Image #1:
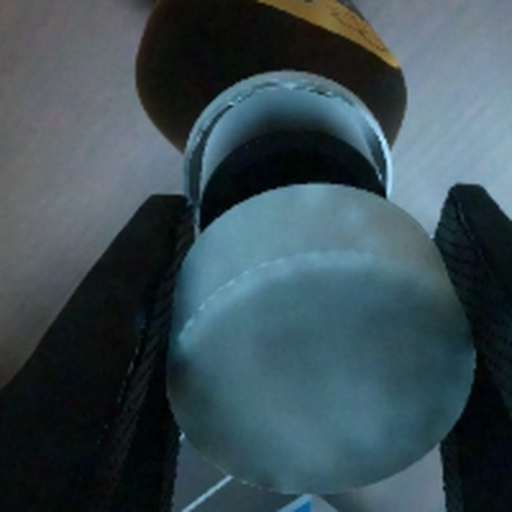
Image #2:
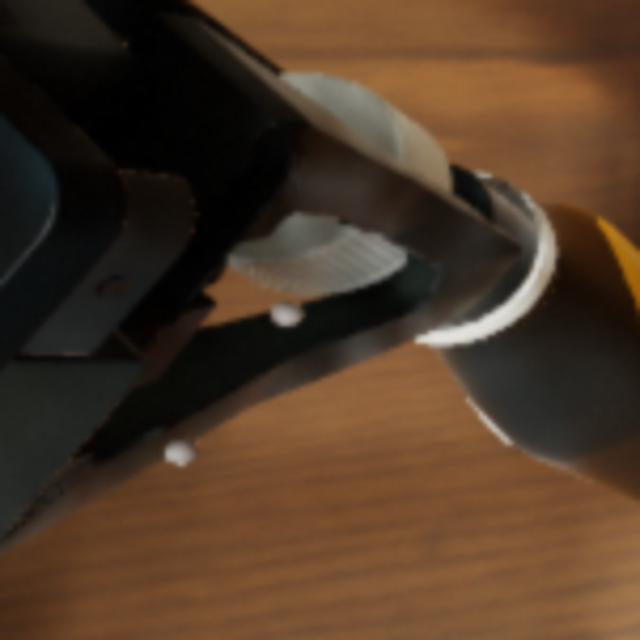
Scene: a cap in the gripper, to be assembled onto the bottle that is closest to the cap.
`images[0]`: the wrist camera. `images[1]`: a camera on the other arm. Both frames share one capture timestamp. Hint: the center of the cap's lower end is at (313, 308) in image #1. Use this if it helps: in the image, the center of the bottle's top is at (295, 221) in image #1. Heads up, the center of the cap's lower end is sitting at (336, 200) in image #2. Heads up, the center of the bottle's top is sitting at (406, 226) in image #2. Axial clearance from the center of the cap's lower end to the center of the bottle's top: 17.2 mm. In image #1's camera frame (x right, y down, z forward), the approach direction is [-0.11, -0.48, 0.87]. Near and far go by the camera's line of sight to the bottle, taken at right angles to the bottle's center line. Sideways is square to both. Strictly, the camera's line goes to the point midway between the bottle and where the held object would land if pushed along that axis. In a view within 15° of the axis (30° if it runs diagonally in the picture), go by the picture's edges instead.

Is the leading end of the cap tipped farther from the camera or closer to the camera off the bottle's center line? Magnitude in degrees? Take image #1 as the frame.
0°

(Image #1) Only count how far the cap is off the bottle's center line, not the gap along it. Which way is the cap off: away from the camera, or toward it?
away

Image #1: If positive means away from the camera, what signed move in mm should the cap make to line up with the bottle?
-2.4 mm
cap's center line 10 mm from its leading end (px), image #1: (321, 363)
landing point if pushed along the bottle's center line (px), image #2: (397, 239)
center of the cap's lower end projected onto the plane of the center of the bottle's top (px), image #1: (301, 237)
